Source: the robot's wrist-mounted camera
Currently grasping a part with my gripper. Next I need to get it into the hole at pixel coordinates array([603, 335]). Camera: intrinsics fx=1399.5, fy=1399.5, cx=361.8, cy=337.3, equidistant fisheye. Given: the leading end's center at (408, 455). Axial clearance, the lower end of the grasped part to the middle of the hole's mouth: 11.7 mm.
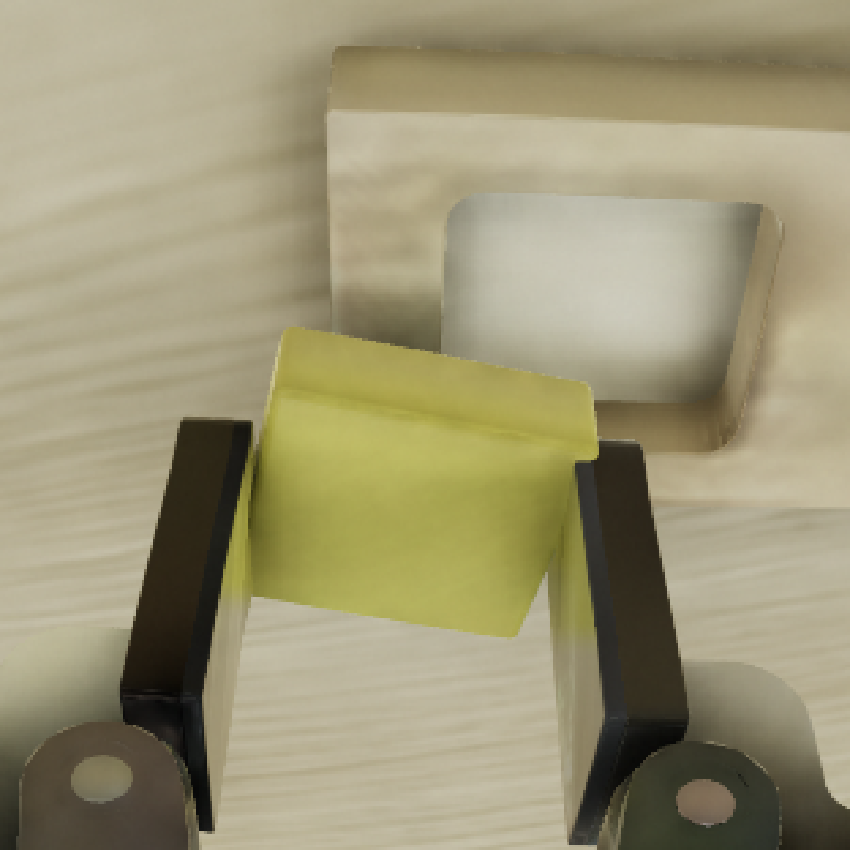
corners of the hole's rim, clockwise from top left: (447, 191), (790, 204), (732, 457), (434, 450)
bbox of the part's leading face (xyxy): [239, 319, 594, 570]
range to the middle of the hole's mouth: 15.3 cm
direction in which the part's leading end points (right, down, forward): [0.05, -0.62, 0.78]
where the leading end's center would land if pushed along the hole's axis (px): (410, 382)
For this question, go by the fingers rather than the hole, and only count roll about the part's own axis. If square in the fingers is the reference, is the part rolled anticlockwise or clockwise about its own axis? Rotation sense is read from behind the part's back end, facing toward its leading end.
clockwise
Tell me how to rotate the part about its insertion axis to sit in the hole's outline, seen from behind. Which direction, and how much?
Counterclockwise, 11.6 degrees
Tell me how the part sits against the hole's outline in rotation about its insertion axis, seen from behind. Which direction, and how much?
Clockwise, 11.6 degrees
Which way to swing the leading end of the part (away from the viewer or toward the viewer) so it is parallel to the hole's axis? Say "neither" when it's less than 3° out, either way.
neither
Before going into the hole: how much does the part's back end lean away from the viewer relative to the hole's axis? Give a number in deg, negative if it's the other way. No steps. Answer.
-1.3
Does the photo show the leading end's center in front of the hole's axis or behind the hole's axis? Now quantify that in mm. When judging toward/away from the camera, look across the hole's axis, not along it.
behind, 5.2 mm
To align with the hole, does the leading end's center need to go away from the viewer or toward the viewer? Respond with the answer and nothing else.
toward
